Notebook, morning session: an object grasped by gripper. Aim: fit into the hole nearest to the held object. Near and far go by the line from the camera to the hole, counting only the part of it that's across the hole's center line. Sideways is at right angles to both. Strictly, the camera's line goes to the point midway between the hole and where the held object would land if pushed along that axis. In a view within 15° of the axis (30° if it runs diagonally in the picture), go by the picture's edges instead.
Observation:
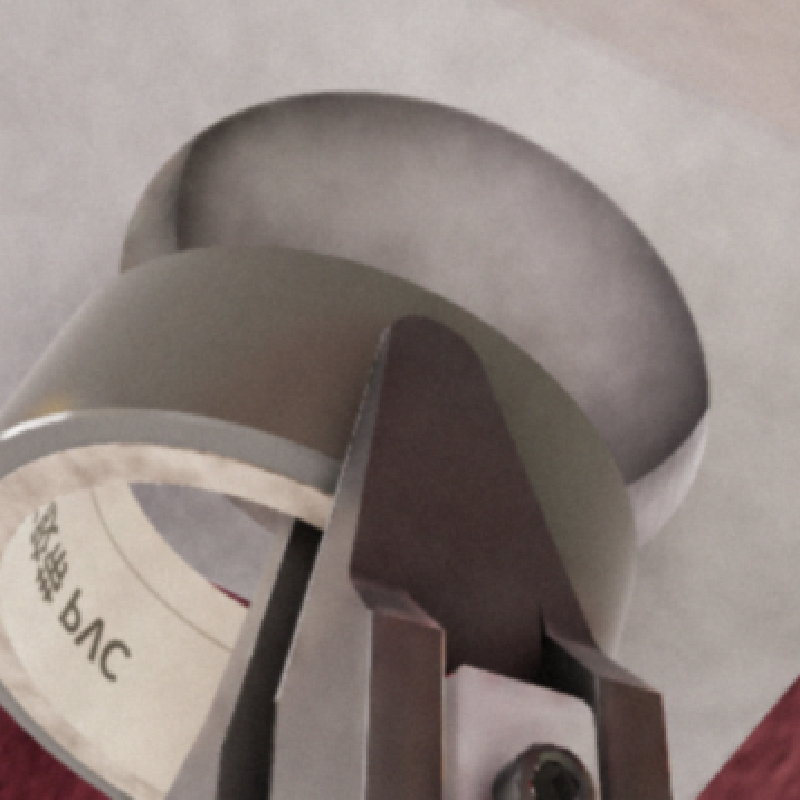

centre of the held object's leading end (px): (331, 493)
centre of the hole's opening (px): (400, 368)
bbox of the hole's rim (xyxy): [119, 91, 706, 597]
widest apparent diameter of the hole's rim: 620 px
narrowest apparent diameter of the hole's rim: 467 px
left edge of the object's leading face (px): (54, 353)
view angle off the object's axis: 50°
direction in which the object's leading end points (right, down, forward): [0.29, -0.59, 0.75]
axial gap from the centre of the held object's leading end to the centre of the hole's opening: 10 mm
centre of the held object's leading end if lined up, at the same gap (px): (364, 435)
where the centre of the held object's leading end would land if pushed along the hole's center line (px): (368, 425)
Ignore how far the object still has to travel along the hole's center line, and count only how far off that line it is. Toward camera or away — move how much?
8 mm toward the camera.
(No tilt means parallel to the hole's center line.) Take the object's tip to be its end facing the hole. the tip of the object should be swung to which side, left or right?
right
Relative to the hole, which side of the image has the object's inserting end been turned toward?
Left
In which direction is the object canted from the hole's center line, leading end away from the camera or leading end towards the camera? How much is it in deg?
4° towards
